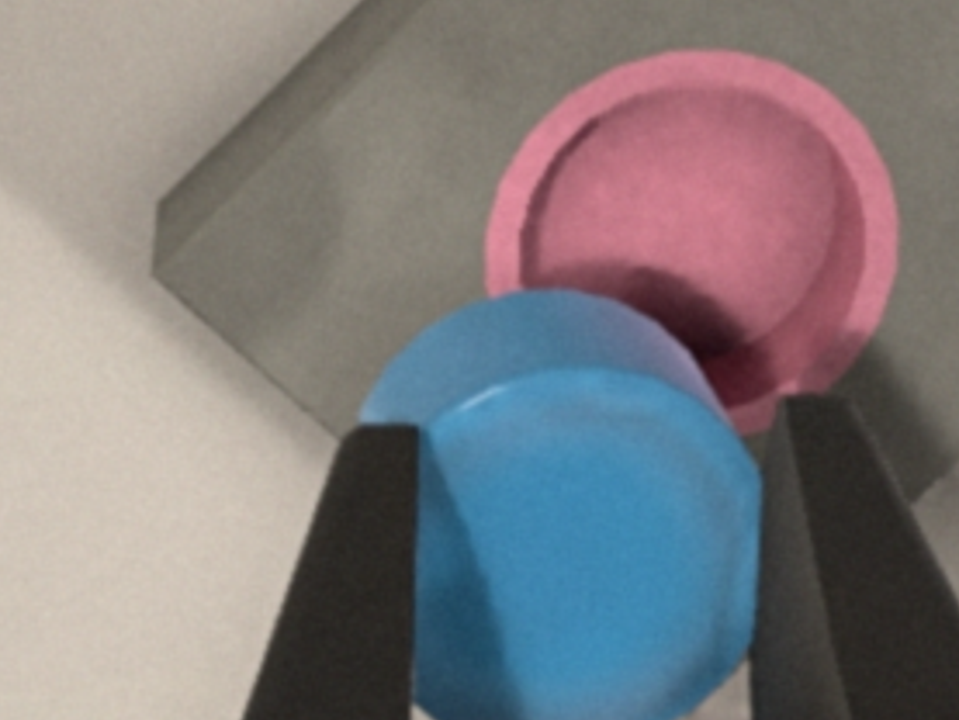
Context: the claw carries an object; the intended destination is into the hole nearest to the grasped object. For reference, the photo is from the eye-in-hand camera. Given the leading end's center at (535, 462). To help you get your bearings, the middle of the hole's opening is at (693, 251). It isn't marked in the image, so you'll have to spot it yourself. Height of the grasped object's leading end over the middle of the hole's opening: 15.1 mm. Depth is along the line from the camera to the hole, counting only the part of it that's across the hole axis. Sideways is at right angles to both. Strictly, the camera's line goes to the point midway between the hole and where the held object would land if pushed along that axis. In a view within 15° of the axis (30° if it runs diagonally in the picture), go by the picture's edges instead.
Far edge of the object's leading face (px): (602, 620)
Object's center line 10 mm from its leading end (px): (565, 553)
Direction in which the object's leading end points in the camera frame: [-0.11, -0.21, 0.97]
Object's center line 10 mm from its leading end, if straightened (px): (562, 556)
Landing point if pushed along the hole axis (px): (502, 345)
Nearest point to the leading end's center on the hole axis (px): (750, 357)

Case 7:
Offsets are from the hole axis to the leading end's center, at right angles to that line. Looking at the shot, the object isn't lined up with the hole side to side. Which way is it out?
Left

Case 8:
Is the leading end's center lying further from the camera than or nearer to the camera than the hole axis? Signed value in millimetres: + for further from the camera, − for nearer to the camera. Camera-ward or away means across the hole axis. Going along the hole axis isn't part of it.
+1

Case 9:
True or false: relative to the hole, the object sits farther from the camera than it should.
True
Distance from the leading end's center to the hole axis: 12 mm
